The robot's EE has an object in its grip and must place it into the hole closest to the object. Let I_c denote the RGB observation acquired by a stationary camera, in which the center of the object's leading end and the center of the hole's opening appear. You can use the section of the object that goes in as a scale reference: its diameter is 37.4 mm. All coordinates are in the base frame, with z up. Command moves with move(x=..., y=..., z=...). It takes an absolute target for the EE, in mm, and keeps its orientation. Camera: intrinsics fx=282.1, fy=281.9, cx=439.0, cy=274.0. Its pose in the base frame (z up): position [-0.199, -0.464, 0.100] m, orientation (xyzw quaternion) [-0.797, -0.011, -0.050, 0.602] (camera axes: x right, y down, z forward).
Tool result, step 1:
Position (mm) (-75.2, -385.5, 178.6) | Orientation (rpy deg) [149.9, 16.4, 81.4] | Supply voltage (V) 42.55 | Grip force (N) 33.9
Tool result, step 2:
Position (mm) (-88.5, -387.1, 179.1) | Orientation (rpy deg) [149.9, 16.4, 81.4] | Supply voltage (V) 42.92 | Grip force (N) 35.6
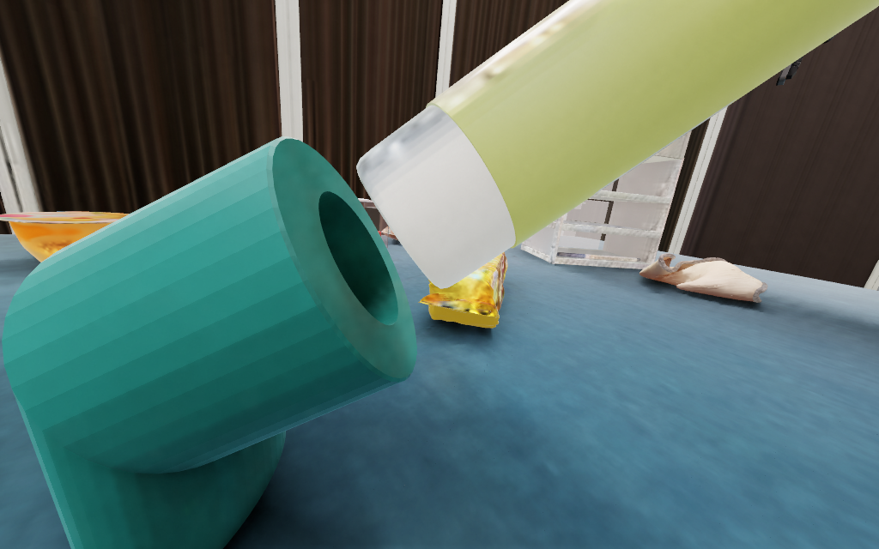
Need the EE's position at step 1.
(-75.2, -385.5, 178.6)
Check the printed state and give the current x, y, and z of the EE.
(-88.5, -387.1, 179.1)
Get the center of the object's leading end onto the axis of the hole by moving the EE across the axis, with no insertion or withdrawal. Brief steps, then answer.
Now at (-88.5, -387.1, 179.1)
Move by (1.8, 6.8, -3.1)
x: -88.5 + 1.8 = -86.7
y: -387.1 + 6.8 = -380.3
z: 179.1 - 3.1 = 176.0
So: move(x=-86.7, y=-380.3, z=176.0)
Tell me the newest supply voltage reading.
42.92 V
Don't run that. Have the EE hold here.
move(x=-88.5, y=-387.1, z=179.1)
